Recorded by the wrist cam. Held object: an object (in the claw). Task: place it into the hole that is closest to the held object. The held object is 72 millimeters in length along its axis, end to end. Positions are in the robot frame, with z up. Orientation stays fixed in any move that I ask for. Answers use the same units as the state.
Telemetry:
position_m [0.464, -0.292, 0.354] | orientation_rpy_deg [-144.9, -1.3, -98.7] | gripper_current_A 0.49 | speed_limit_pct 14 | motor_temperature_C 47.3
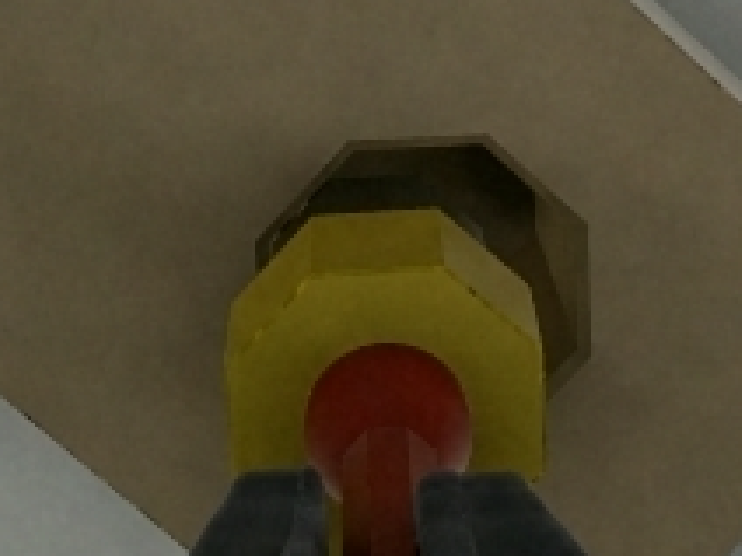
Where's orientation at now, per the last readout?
[-144.9, -1.3, -98.7]
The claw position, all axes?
[0.464, -0.292, 0.354]
